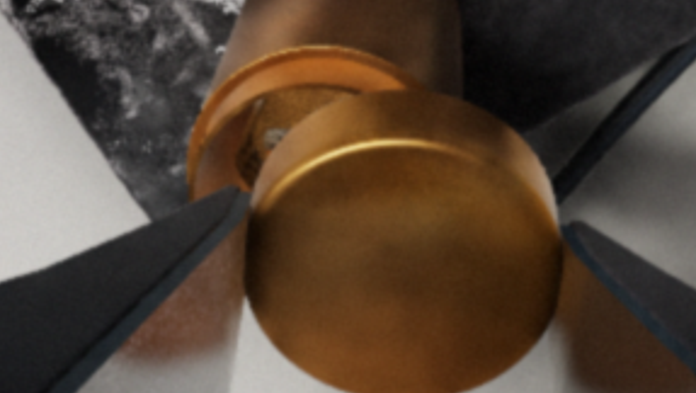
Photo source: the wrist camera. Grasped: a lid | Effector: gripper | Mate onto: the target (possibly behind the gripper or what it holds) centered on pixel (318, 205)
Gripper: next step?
Swing the lid's tail end 4° towards the camera, pivoting on its leading end. Move the lid 9.5 mm left and 2.8 mm away from the camera. Then guide it straight on.

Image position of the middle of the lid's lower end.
x=402, y=223

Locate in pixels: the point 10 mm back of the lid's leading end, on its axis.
x=401, y=276

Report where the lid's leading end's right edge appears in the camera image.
x=554, y=240

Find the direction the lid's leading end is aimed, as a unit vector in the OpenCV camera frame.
[0.06, -0.43, 0.90]

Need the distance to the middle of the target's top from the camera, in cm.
16.7 cm

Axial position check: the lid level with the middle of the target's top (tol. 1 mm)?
no

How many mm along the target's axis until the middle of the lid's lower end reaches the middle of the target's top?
7.1 mm

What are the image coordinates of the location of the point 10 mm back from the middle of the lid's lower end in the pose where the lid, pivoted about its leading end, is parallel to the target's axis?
x=399, y=269

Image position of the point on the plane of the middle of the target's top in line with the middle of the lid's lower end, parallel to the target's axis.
x=404, y=193

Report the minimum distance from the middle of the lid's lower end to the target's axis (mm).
10.0 mm
